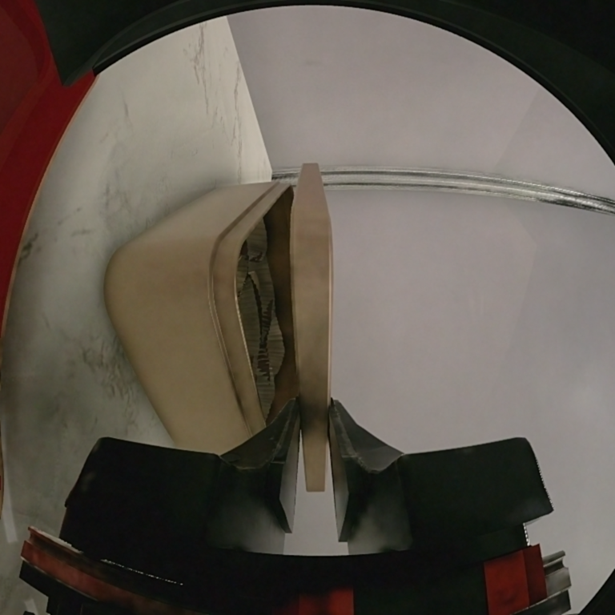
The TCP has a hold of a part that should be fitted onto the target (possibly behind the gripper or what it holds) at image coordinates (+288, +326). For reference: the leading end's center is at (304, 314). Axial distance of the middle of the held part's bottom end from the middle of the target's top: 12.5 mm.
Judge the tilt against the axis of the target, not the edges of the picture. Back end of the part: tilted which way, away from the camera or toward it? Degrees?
Away from the camera, 4°

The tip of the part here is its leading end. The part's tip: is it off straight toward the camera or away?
Toward, by 4°.

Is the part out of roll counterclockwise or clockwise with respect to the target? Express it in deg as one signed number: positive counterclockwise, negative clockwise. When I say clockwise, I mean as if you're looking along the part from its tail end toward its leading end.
1

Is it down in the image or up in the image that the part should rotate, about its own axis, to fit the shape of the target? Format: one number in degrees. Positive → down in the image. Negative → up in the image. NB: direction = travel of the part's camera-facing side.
-1

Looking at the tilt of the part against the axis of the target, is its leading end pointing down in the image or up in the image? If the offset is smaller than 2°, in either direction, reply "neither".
neither

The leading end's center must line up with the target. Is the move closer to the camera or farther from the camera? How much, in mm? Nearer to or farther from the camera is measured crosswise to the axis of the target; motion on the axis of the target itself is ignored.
Hard to tell from this view: somewhere between 3.0 mm closer and 16.0 mm farther. A closer look or another angle would help.

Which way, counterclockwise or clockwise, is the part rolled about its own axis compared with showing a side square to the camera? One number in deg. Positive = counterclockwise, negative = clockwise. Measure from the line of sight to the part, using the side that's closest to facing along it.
34
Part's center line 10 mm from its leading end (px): (318, 314)
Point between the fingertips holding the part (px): (313, 396)
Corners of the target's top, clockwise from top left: (292, 178), (306, 346), (287, 501), (226, 257)
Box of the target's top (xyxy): [226, 178, 306, 501]
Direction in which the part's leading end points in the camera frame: [-1.00, 0.02, 0.02]
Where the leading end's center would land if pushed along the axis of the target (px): (286, 315)
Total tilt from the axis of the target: 4°
